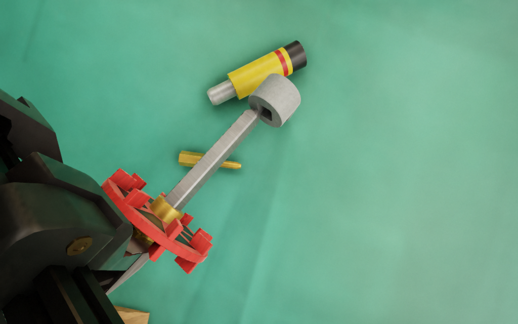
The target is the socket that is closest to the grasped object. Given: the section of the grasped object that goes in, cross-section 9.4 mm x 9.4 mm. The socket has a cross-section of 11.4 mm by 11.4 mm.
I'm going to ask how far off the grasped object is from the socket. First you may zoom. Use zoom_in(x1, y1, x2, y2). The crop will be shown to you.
zoom_in(210, 60, 310, 160)
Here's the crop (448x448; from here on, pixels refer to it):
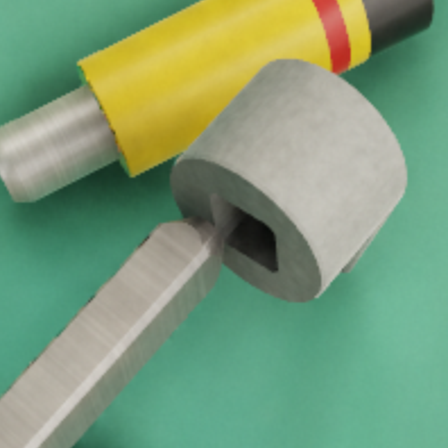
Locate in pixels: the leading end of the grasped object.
(208, 231)
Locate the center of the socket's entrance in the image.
(244, 233)
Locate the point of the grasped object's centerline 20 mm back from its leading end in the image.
(119, 330)
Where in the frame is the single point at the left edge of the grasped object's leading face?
(188, 213)
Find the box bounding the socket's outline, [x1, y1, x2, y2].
[208, 189, 278, 276]
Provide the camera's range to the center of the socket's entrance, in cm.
14.9 cm
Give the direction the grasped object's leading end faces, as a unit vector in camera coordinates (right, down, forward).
[0.62, -0.74, 0.24]
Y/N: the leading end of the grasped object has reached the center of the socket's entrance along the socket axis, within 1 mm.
Yes
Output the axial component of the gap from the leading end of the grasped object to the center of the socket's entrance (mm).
0.5 mm
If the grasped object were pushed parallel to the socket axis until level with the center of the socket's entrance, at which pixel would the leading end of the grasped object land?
(210, 229)
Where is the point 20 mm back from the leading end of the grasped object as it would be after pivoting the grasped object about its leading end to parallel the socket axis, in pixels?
(119, 330)
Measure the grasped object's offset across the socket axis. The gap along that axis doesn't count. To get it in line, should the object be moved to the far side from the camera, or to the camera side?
To the camera side, 7.2 mm.
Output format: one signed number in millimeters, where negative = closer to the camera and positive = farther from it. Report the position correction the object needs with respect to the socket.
-7.2
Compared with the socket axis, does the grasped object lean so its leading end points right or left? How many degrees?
0°
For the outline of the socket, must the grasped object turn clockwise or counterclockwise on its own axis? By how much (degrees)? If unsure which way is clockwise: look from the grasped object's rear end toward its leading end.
Clockwise, 1°
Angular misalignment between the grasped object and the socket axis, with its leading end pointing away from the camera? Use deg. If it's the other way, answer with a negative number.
0
